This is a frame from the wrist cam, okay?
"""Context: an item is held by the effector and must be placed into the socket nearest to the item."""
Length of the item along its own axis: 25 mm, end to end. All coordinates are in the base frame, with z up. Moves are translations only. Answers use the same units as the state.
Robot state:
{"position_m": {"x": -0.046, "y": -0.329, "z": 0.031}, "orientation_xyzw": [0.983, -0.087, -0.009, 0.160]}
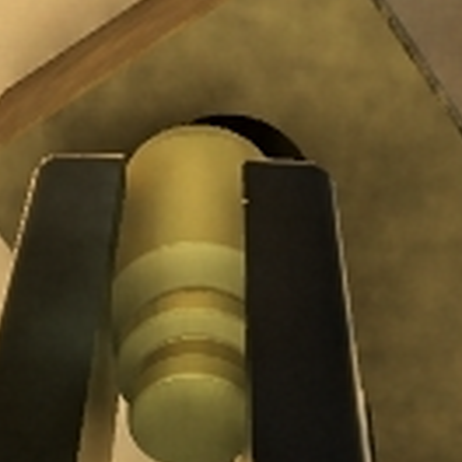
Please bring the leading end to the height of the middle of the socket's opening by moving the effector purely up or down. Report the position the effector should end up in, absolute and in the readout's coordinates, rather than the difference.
{"x": -0.046, "y": -0.329, "z": 0.028}
